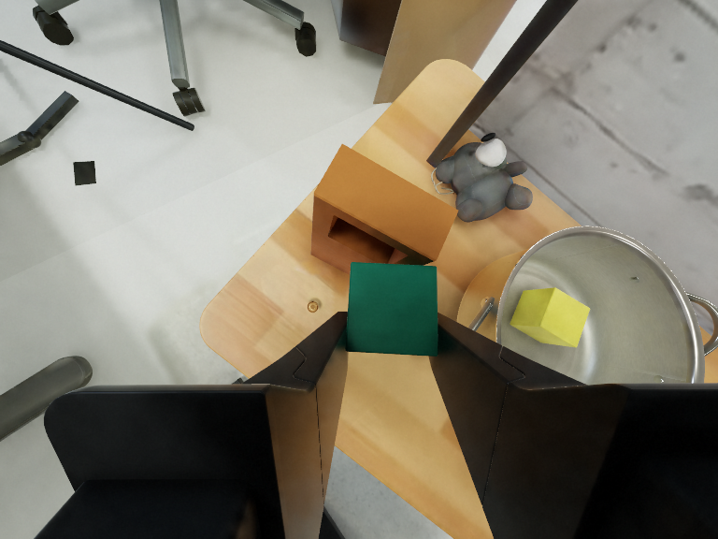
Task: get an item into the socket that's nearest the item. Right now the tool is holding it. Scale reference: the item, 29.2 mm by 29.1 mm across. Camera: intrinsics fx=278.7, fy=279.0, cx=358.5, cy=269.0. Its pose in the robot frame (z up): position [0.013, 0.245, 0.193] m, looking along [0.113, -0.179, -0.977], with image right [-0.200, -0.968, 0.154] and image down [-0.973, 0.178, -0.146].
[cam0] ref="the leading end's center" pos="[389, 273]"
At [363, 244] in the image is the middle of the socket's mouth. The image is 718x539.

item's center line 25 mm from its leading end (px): [387, 339]
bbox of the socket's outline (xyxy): [327, 214, 408, 267]
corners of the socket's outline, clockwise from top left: [333, 214], [408, 255], [385, 267], [327, 236]
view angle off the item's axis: 77 degrees
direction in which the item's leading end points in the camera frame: [0.05, -0.97, 0.24]
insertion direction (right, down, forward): [0.44, -0.88, 0.20]
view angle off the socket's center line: 74 degrees
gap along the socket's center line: 7 mm
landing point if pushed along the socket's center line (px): [397, 257]
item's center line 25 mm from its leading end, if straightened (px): [361, 332]
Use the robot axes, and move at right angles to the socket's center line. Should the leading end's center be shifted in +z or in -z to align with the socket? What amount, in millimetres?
-z, 7 mm
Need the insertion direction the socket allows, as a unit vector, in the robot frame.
[0.79, -0.62, 0.00]
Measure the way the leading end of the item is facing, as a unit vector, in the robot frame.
[0.96, -0.27, -0.08]
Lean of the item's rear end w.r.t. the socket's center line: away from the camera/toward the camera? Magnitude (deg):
toward, 2 degrees
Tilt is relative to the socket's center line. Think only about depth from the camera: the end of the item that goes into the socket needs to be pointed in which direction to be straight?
Toward the camera
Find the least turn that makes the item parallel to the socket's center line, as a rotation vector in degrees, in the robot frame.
[-3, -4, -23]
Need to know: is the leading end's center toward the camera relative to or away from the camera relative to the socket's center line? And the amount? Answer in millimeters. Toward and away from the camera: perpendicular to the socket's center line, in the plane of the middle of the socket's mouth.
toward, 5 mm
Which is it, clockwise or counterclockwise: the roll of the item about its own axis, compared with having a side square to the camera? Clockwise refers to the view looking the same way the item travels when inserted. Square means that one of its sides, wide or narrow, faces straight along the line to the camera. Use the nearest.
clockwise
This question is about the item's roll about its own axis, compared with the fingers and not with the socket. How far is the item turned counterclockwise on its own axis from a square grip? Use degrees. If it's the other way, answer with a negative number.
0
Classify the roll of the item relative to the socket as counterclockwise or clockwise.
counterclockwise
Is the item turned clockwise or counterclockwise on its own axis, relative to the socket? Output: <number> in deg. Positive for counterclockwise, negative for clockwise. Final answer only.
12
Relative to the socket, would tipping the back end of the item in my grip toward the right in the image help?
No
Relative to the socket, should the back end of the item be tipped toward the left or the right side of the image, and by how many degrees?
Toward the left side, 23 degrees
